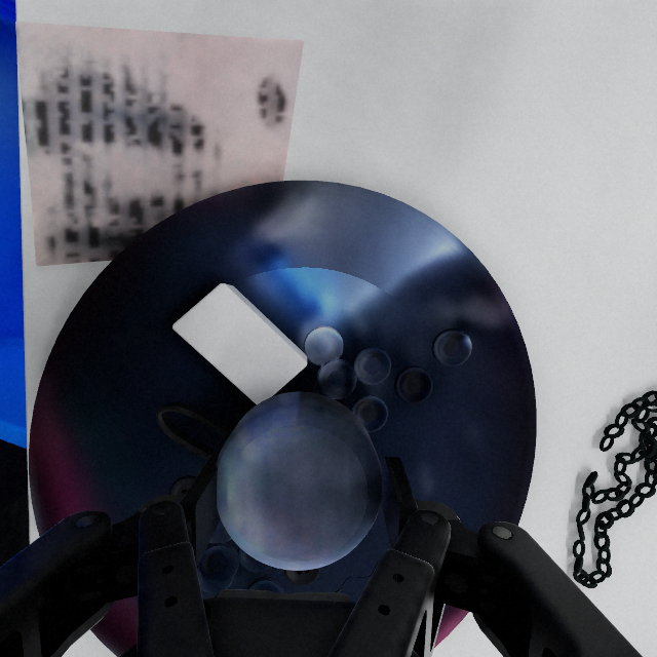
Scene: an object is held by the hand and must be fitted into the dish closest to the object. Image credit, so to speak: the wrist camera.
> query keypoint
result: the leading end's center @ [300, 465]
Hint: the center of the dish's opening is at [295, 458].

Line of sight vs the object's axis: 25 deg
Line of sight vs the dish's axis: 23 deg
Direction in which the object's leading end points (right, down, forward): [0.00, -0.06, 1.00]
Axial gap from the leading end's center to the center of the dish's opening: 1.27 cm
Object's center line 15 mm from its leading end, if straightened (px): [299, 482]
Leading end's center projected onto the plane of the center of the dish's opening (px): [300, 453]

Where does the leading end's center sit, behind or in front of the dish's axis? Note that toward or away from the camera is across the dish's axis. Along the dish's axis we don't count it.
In front

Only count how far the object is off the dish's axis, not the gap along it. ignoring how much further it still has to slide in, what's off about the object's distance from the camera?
it's too close

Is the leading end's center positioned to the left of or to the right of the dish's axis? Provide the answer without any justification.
Right

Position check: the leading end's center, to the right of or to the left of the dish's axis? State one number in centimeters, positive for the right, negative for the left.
0.22

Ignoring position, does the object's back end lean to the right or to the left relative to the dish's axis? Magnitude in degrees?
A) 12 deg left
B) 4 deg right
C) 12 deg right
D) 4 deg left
D

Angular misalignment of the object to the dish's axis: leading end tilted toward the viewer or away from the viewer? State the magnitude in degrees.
0 deg

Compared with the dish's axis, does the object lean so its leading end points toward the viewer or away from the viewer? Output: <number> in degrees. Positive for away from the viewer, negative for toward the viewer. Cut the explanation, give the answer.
0
